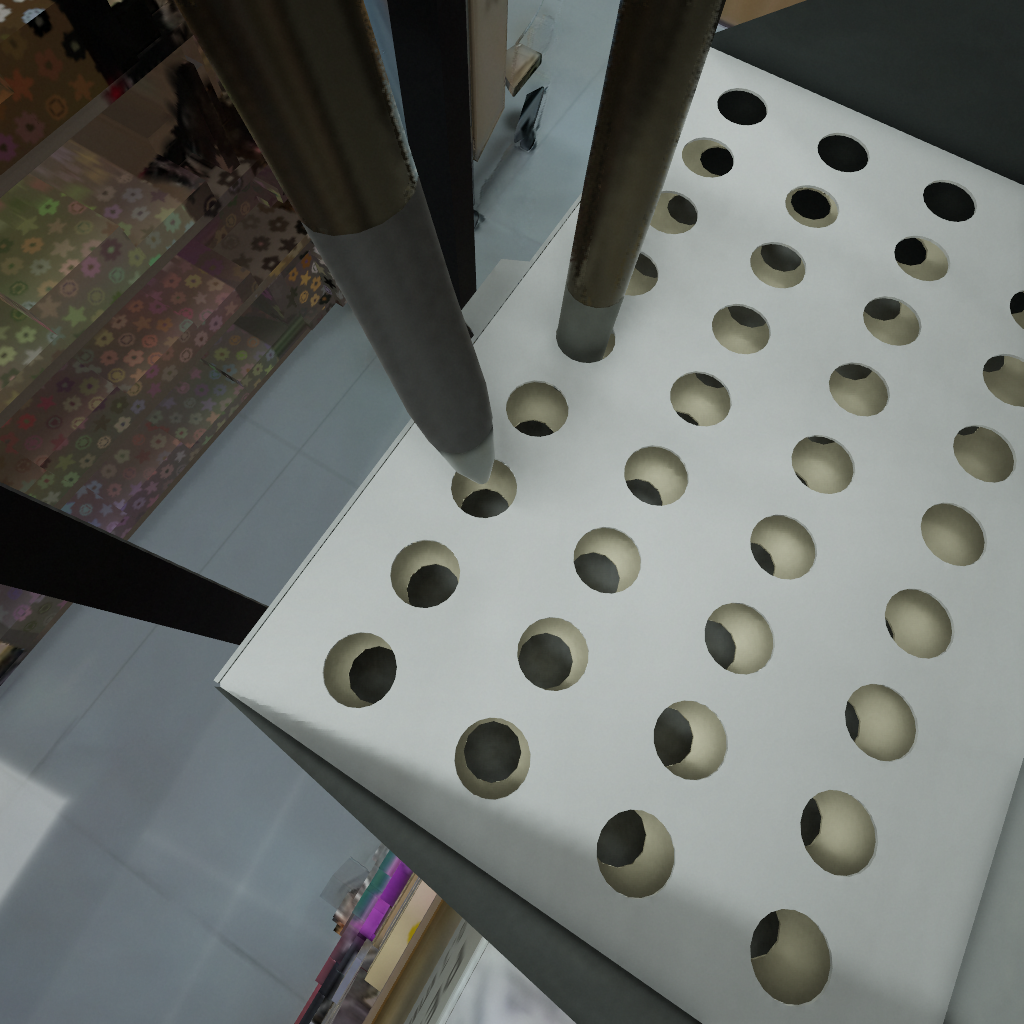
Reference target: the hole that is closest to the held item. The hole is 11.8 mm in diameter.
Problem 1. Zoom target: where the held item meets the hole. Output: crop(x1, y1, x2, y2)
crop(300, 320, 600, 620)
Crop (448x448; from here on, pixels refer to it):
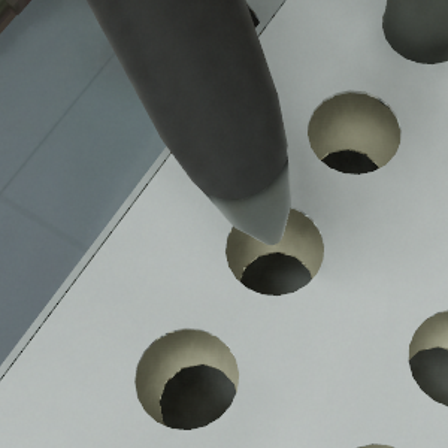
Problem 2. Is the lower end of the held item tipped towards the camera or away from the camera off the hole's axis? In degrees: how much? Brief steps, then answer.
If it were straight, the held item would be seen about 22° from end-on
It's seen about 32° from end-on
Its rear end leans 32 - 22 = 10° away from the camera, so its lower end points towards the camera
Final answer: towards, 10°
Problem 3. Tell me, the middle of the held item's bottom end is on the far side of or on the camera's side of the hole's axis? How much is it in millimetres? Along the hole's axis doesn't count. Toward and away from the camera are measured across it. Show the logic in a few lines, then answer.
Lower end at (272, 235), hole at (274, 248)
Gap along the axis ≈ 11.7 mm
Pushed straight in, it lands at (273, 271)
Its miss has a component of 22.9 px towards the camera
Scale that way ≈ 7.8 px/mm
Offset = 22.9 / 7.8 = 2.9 mm
Final answer: camera's side, 2.9 mm
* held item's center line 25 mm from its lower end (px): (207, 86)
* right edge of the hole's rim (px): (324, 247)
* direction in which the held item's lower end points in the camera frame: [0.17, 0.44, 0.88]
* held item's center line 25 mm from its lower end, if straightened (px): (268, 121)
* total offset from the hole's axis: 2.9 mm
